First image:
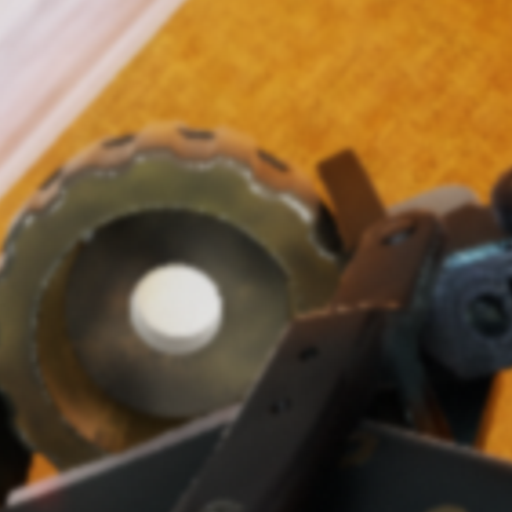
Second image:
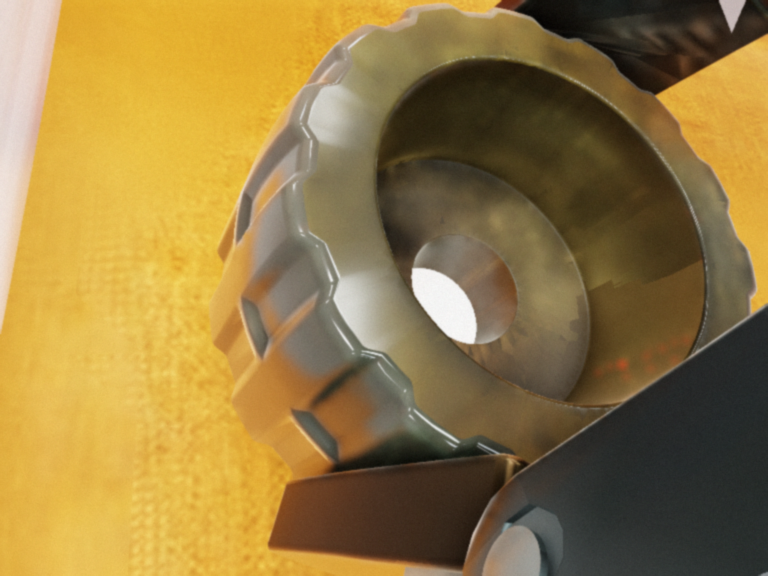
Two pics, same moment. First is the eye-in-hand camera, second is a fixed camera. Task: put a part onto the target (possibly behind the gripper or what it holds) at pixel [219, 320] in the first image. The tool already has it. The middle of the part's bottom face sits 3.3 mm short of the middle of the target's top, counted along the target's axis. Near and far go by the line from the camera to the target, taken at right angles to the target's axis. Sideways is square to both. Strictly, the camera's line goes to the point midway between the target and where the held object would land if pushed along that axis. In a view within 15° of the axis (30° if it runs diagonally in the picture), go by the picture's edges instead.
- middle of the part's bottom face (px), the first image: (179, 293)
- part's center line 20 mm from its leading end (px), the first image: (173, 322)
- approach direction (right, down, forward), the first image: [0.15, -0.09, 0.99]
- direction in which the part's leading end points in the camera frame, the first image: [0.14, -0.12, 0.98]
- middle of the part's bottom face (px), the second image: (426, 319)
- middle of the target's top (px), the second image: (470, 326)
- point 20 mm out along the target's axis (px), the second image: (541, 270)
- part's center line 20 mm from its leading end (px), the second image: (498, 261)
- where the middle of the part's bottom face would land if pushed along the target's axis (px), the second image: (417, 327)
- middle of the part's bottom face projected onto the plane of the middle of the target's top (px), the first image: (180, 290)
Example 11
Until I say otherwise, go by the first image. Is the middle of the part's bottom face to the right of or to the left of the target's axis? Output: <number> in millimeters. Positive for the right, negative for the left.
-7
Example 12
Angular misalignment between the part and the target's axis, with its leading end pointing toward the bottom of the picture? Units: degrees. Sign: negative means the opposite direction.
-2
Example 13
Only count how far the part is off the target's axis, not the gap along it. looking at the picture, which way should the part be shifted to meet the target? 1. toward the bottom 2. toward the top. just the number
1
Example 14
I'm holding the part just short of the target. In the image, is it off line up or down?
up
